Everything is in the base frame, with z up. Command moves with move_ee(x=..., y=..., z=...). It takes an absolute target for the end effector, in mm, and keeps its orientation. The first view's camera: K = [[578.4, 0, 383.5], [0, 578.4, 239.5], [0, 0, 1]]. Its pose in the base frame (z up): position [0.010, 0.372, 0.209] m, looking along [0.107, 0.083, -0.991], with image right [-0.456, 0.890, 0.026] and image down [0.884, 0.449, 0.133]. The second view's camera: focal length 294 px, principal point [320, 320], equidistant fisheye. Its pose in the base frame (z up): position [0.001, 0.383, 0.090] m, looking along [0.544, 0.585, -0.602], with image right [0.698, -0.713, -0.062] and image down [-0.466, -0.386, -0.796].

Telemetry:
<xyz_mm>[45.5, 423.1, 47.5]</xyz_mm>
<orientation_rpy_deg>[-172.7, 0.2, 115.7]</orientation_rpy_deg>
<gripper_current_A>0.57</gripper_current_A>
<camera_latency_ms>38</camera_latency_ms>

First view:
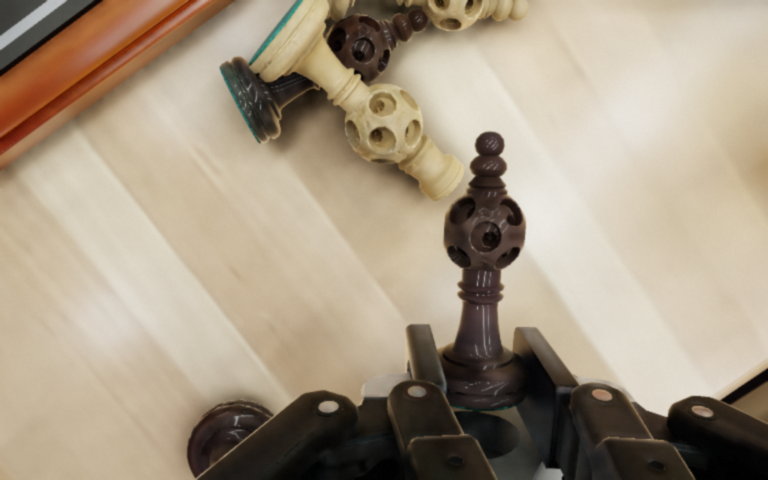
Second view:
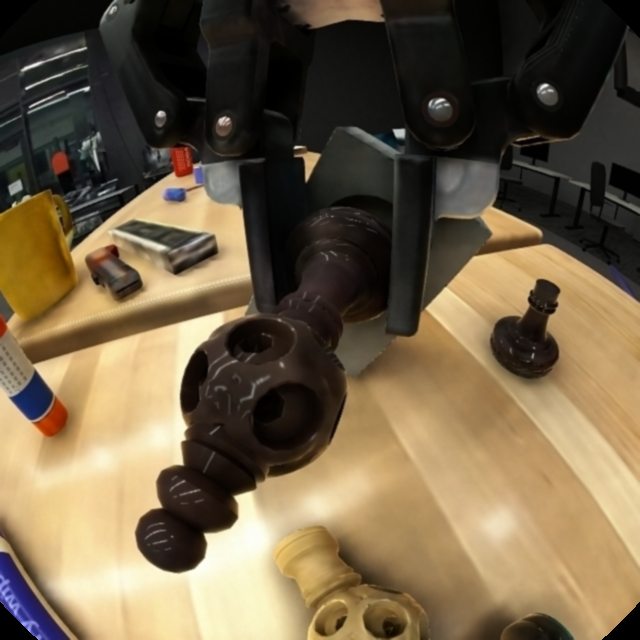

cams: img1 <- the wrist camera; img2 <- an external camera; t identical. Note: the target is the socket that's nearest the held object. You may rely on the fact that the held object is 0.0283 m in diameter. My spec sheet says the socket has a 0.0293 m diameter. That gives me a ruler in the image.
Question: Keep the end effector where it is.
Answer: move_ee(x=45.5, y=423.1, z=47.5)
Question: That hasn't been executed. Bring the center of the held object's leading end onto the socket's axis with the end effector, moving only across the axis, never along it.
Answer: move_ee(x=46.9, y=420.7, z=46.7)
